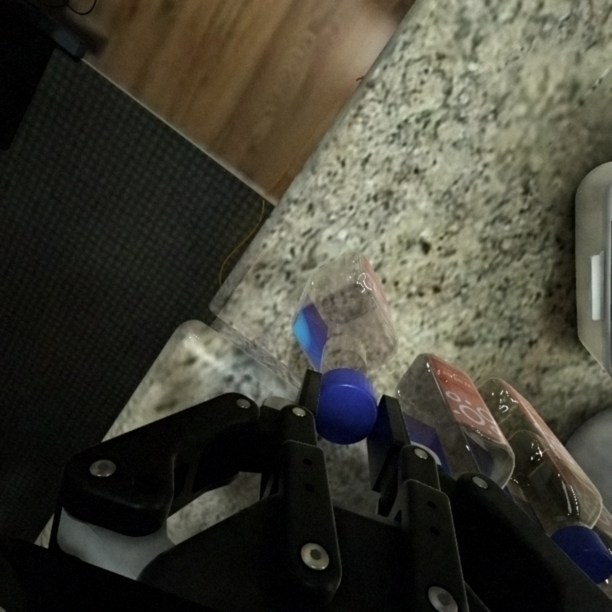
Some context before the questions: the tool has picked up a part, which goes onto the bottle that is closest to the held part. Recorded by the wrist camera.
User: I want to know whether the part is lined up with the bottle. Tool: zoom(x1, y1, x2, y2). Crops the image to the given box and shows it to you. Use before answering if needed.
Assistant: zoom(250, 300, 400, 450)
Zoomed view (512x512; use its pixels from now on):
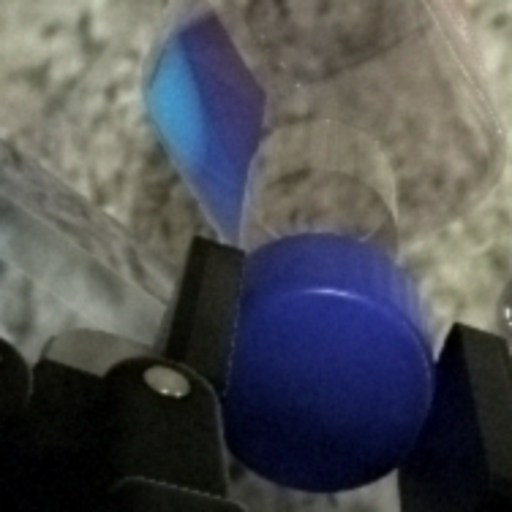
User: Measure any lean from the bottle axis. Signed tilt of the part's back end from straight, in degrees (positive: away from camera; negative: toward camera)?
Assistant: -7°
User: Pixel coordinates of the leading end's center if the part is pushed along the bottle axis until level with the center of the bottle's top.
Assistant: [321, 240]
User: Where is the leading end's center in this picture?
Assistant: [318, 336]
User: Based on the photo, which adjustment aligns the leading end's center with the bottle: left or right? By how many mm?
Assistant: 0.6 mm left
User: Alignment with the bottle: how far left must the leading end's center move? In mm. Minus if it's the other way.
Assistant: 0.6
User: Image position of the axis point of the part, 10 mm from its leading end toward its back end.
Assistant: [318, 369]
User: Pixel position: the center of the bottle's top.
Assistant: [317, 241]
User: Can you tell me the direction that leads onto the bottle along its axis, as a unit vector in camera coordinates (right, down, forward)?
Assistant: [0.11, -0.31, 0.94]
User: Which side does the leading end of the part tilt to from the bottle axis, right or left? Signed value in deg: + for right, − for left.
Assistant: -1
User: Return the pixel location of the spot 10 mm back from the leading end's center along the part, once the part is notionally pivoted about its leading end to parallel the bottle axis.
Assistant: [316, 376]
